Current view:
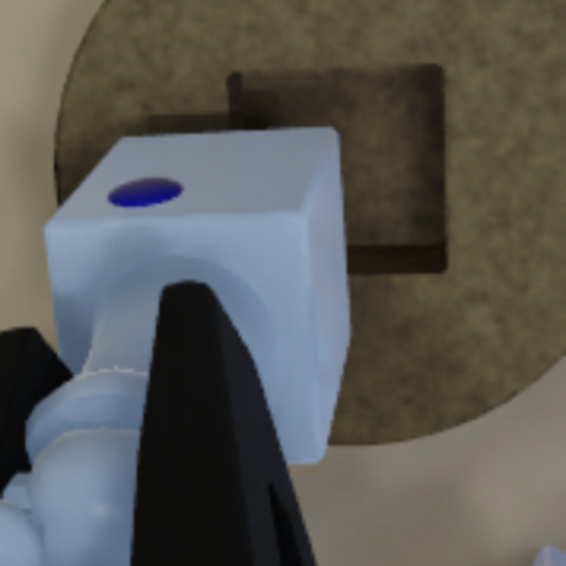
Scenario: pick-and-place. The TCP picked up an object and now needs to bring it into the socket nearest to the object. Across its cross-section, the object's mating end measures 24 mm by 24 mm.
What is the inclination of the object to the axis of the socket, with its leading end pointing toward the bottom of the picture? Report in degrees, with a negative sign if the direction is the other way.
-3.8
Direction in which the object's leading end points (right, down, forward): [0.24, -0.29, 0.93]
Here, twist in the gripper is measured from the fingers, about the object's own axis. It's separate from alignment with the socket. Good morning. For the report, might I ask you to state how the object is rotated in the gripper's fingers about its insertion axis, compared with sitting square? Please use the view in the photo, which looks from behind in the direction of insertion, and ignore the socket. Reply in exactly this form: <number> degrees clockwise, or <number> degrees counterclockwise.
8.3 degrees clockwise
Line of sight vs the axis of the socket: 11.6°
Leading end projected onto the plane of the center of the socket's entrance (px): [249, 206]
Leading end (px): [234, 237]
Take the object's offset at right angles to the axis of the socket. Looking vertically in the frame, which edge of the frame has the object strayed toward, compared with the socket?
The bottom edge
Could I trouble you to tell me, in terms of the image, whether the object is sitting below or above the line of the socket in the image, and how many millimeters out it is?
Below, 4.5 mm
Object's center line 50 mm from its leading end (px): [146, 418]
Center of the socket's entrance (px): [336, 173]
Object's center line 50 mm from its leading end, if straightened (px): [161, 380]
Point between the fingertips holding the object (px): [123, 335]
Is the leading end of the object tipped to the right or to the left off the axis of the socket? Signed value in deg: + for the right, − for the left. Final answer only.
1.4
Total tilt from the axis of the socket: 4.1°
